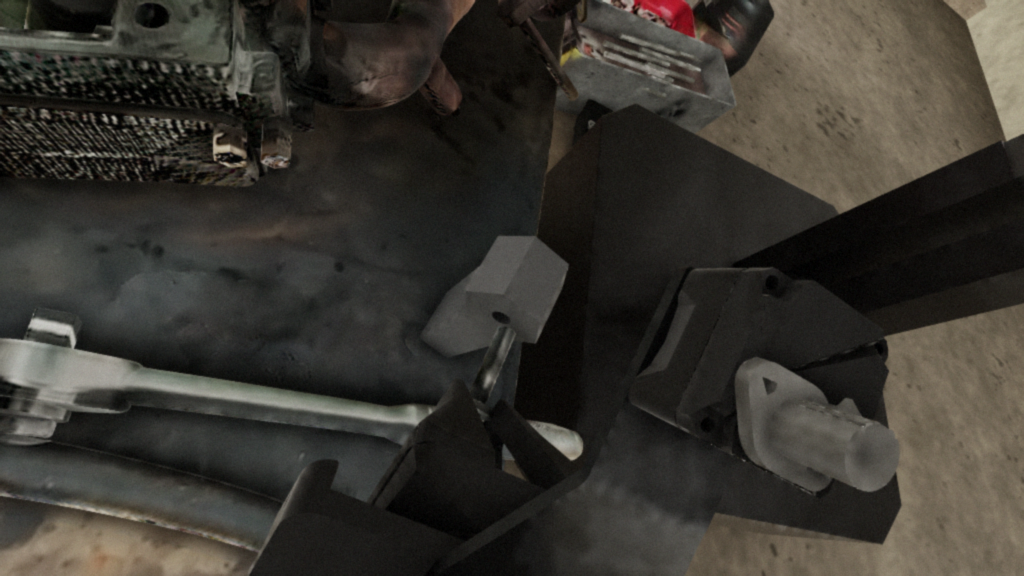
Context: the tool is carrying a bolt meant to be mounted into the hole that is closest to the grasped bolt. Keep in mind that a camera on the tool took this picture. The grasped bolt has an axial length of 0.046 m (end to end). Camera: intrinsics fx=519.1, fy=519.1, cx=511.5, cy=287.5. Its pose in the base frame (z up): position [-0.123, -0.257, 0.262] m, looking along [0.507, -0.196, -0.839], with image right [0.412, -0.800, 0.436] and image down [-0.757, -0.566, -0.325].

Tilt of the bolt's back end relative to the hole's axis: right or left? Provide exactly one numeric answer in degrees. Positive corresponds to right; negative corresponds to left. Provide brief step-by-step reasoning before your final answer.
Leading end at x=507, y=330
30 mm back along its center line: x=478, y=396
If it were straight, that would be at x=474, y=392
The difference has a component of 5.0 px right
At about 2.59 px/mm, that's 5.0 / 2.59 = 1.9 mm
Its back end leans asin(1.9 / 30) = 4° that way, so its leading end points left
Final answer: 4

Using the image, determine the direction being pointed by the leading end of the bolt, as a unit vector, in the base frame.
[1.00, 0.08, 0.06]

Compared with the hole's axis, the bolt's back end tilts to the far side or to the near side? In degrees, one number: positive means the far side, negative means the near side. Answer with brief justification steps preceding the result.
Leading end at x=507, y=330
30 mm back along its center line: x=478, y=396
If it were straight, that would be at x=474, y=392
The difference has a component of 1.9 px to the far side
At about 0.84 px/mm, that's 1.9 / 0.84 = 2.3 mm
Its back end leans asin(2.3 / 30) = 4° that way, so its leading end points to the near side
Final answer: 4

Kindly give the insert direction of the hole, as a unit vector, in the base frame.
[1.00, 0.00, 0.00]

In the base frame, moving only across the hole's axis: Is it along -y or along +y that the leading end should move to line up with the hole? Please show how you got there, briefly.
Move right ≈ -4.6 mm, along [0.00, -0.97, 0.25]
Move to the far side ≈ 0.5 mm, along [0.00, -0.25, -0.97]
y: -4.6 × -0.97 + 0.5 × -0.25 = 4.3 mm
Final answer: +y

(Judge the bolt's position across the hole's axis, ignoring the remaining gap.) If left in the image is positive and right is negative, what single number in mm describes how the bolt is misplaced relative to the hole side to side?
-4.6 mm

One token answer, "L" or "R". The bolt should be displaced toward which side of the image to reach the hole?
L

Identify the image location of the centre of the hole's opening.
x=501, y=317

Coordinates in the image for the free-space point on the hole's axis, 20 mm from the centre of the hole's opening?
x=480, y=357

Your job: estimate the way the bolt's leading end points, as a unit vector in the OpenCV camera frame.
[0.37, -0.82, 0.44]

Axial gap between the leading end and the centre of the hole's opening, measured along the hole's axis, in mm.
4.0 mm

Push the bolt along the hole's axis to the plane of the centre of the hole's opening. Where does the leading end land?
x=511, y=322
